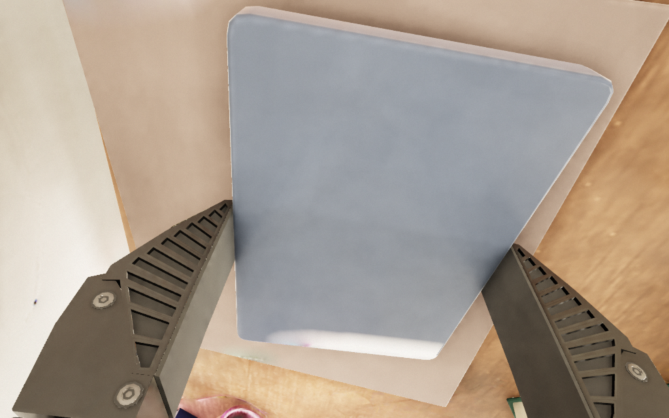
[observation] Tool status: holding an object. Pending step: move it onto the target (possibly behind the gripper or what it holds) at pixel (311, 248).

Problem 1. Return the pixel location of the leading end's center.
(367, 229)
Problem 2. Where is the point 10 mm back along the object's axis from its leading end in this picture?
(368, 246)
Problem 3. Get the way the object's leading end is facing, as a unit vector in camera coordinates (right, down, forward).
[0.03, -0.63, 0.78]
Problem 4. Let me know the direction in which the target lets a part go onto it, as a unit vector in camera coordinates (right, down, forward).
[0.17, -0.55, 0.82]
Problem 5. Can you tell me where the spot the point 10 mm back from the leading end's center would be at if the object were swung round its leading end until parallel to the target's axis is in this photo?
(365, 245)
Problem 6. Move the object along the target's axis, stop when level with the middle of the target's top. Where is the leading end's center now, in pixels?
(370, 209)
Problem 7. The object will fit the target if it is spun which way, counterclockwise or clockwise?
counterclockwise
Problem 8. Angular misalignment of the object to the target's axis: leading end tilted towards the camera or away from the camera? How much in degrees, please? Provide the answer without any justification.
3 degrees towards
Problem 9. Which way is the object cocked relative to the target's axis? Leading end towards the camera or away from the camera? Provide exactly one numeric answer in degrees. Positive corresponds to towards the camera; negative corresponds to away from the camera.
+3
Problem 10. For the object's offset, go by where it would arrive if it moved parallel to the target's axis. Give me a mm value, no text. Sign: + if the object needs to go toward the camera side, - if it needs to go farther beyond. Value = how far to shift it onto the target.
-32.3
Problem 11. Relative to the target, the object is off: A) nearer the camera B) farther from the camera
A
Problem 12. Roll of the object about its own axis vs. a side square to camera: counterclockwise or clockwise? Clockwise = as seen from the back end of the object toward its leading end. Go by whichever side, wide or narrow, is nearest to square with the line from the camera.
clockwise
